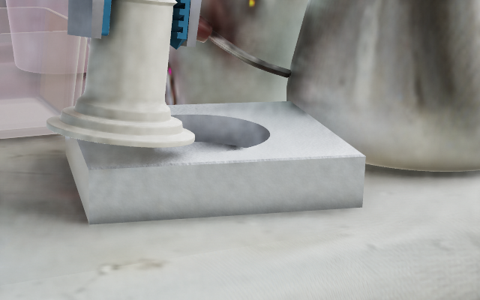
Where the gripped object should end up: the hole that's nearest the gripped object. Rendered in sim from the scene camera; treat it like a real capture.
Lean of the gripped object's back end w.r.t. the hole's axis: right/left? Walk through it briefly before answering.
Leading end at [120, 132]
30 mm back along its center line: [129, 45]
If it were straight, that would be at [120, 46]
The difference has a component of 9.0 px right
At about 2.99 px/mm, that's 9.0 / 2.99 = 3.0 mm
Its back end leans asin(3.0 / 30) = 6° that way, so its leading end points left
=> Right
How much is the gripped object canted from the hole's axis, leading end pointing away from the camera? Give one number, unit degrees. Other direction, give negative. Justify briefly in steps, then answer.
If it were straight, the gripped object would be seen about 75° from end-on
It's seen about 81° from end-on
Its back end leans 81 - 75 = 6° away from the camera, so its leading end points toward the camera
=> -6
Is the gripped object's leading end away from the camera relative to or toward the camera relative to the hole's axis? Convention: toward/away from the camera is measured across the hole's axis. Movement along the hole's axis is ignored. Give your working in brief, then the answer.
Leading end at [120, 132], hole at [196, 131]
Gap along the axis ≈ 5.8 mm
Pushed straight in, it lands at [120, 149]
Its miss has a component of 17.7 px toward the camera
Scale that way ≈ 0.74 px/mm
Offset = 17.7 / 0.74 = 23.9 mm
=> Toward
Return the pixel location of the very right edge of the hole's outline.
[269, 132]
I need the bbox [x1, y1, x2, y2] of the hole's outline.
[122, 114, 270, 152]
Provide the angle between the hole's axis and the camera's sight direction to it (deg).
75 degrees
